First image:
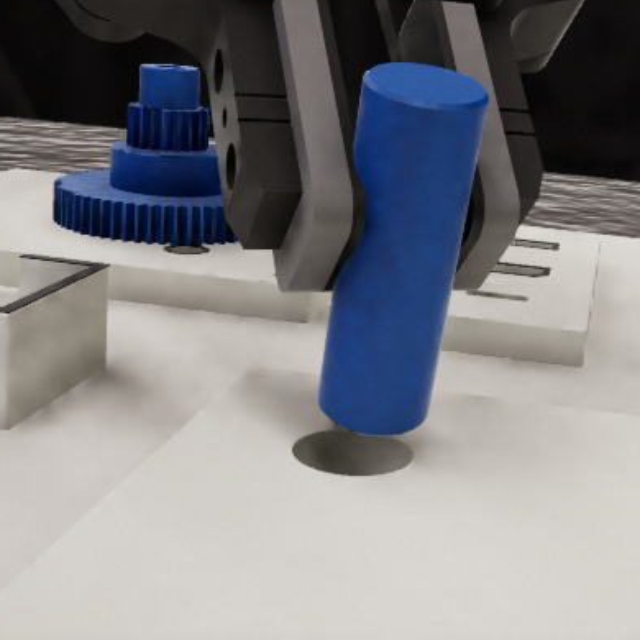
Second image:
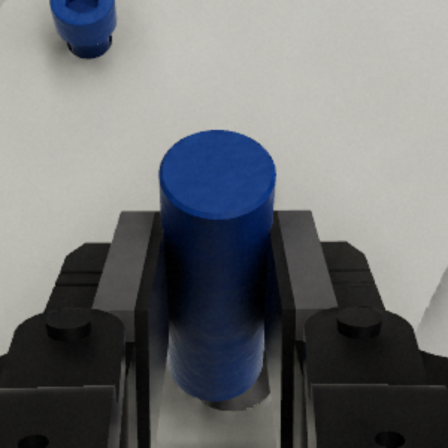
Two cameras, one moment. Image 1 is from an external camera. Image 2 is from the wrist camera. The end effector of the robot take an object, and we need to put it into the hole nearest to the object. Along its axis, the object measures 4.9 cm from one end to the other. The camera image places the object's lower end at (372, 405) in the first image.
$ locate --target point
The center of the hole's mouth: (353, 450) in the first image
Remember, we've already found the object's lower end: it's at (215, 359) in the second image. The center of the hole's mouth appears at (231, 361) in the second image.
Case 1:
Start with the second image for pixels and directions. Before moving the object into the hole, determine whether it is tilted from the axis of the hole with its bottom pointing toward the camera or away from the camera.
toward
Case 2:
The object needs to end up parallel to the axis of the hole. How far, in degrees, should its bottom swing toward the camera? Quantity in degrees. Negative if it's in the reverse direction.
-15
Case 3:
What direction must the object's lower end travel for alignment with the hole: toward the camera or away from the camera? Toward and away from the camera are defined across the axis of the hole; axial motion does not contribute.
away
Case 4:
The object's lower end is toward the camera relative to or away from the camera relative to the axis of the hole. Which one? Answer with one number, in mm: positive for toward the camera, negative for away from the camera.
1.5
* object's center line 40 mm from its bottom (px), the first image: (416, 146)
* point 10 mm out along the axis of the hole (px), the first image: (358, 383)
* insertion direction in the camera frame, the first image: [-0.09, 0.98, 0.20]
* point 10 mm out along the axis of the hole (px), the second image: (232, 343)
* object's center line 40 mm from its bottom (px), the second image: (217, 209)
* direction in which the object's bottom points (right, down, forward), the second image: [-0.03, 0.71, 0.71]
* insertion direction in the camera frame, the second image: [-0.02, 0.50, 0.86]
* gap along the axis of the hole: 6.0 mm
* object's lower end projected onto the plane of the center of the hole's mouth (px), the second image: (215, 369)
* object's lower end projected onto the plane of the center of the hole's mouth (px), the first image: (369, 445)
